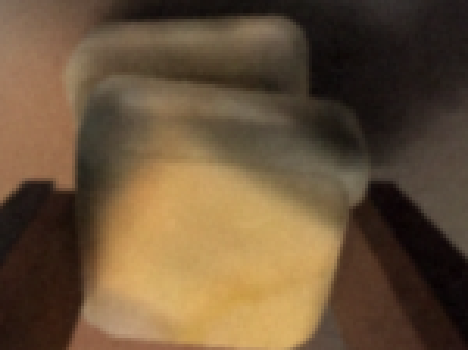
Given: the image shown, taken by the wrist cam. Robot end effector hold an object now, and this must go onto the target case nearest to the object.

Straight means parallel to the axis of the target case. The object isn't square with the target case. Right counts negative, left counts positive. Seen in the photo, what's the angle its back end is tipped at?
-9.1°
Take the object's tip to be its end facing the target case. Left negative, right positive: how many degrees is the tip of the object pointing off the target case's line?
-9.1°
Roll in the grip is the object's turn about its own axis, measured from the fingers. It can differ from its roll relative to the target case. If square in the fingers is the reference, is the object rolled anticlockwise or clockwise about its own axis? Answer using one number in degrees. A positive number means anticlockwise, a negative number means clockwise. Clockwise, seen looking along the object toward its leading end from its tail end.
-6.9
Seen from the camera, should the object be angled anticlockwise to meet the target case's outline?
Yes
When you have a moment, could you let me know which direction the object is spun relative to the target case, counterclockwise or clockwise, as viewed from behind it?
Clockwise
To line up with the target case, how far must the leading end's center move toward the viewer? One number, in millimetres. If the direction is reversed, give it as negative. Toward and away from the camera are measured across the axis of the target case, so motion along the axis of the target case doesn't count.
-2
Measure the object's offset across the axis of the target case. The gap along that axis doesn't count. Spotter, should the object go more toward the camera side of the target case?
No
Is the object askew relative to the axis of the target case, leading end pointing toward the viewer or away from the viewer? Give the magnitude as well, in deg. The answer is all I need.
3.7 degrees away
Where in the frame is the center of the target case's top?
(183, 170)
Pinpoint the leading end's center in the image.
(210, 200)
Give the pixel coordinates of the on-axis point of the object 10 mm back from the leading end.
(210, 247)
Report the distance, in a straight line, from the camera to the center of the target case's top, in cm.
9.7 cm
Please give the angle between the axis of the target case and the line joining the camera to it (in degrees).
35.5
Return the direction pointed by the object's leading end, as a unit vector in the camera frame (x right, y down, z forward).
[0.02, -0.68, 0.73]
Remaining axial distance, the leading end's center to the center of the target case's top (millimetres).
7 mm
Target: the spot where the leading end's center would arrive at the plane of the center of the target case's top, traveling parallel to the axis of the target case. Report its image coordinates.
(219, 170)
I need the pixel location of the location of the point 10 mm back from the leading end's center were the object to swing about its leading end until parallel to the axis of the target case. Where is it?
(196, 248)
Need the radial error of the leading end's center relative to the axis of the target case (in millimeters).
5
